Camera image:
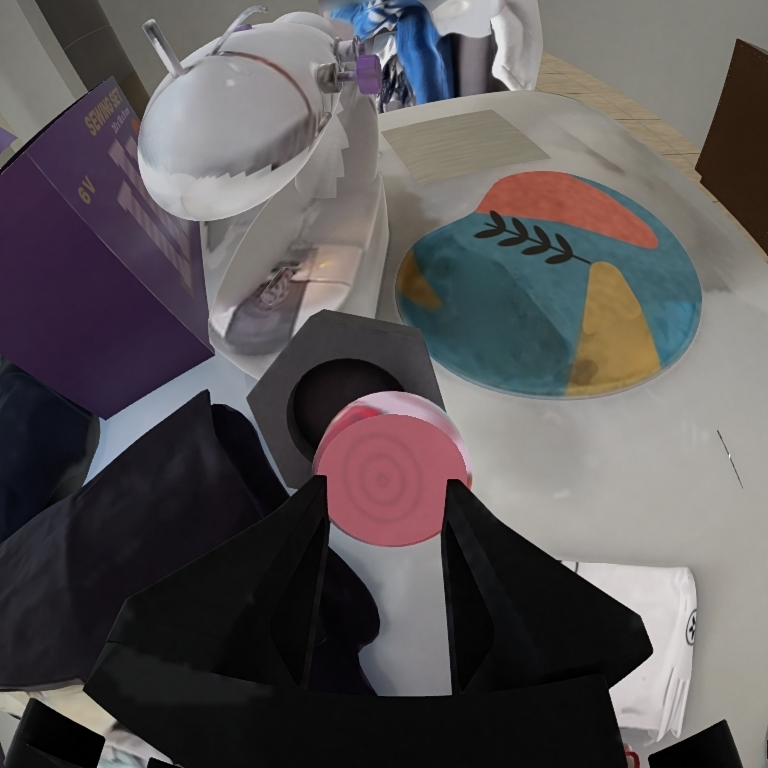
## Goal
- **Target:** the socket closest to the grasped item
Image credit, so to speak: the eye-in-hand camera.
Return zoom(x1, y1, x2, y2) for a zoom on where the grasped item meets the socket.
zoom(170, 270, 500, 600)
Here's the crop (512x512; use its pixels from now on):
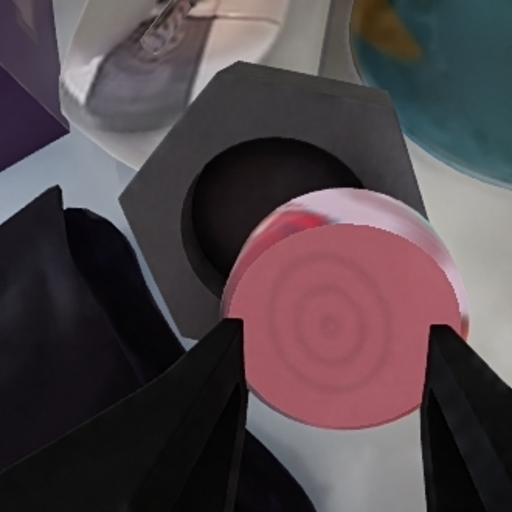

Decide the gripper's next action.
Tilt the grasped item's back end 3° to the far side, pivoting on its leading end. Shift the grasped item 17.0 mm left and 2.6 mm to the near side. Then slide it straight in.
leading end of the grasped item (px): (344, 293)
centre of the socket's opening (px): (277, 234)
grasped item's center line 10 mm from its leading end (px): (344, 314)
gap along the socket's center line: 19.4 mm
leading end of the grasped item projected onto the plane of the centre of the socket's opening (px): (345, 255)
